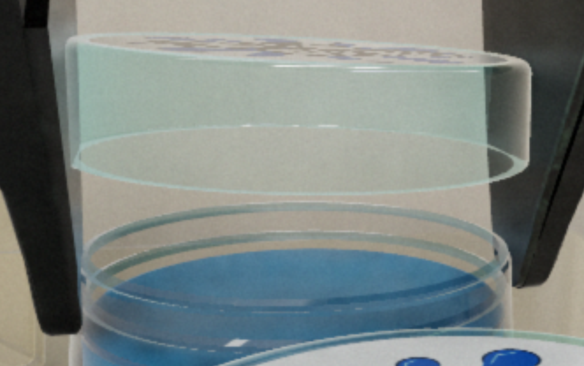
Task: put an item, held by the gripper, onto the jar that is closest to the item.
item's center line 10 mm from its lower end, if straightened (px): (310, 87)
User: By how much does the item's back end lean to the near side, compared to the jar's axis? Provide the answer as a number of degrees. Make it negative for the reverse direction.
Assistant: -1
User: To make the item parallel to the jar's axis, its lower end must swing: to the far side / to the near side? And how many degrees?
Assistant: far side, 1°
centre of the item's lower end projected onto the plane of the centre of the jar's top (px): (309, 246)
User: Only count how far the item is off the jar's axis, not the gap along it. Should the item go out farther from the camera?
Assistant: Yes
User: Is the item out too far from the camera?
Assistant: No
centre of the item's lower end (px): (310, 154)
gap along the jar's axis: 14 mm
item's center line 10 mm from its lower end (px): (311, 87)
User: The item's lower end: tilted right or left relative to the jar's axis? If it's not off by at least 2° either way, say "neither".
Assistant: neither
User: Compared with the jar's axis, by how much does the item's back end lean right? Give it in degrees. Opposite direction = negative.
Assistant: 0
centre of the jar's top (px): (306, 241)
